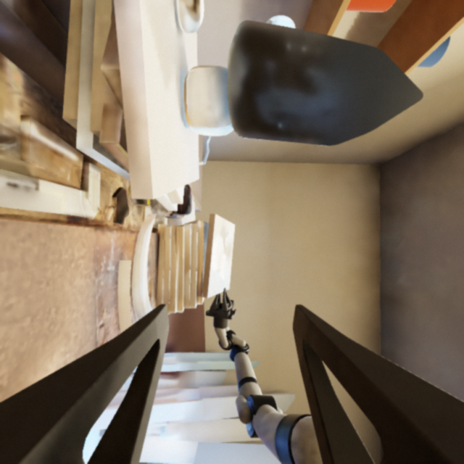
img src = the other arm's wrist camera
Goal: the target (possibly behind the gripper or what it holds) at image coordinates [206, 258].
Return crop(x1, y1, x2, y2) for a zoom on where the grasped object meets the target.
crop(140, 180, 330, 370)
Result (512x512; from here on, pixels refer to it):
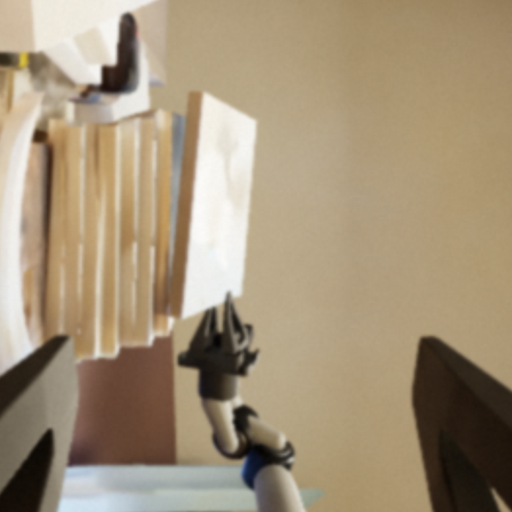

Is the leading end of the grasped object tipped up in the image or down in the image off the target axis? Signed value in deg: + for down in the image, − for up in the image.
-4

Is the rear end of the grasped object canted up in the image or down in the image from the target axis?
down

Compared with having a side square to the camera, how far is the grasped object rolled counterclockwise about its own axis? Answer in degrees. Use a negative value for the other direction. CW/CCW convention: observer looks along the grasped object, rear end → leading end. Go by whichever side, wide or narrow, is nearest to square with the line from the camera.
1

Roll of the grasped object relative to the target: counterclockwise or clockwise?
clockwise

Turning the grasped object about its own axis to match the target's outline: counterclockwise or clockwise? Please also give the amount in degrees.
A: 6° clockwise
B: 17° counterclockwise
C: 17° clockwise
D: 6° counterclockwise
D

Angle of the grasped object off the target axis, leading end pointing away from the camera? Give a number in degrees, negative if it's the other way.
16

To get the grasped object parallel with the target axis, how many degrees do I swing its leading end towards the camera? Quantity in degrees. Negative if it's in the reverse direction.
16
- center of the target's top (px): (179, 212)
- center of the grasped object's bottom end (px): (211, 204)
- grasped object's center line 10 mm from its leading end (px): (218, 205)

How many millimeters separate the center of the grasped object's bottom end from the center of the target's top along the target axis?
Can't tell exactly at this size: about 16 to 104 mm. A closer look would help.
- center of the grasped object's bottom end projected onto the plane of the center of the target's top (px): (179, 203)
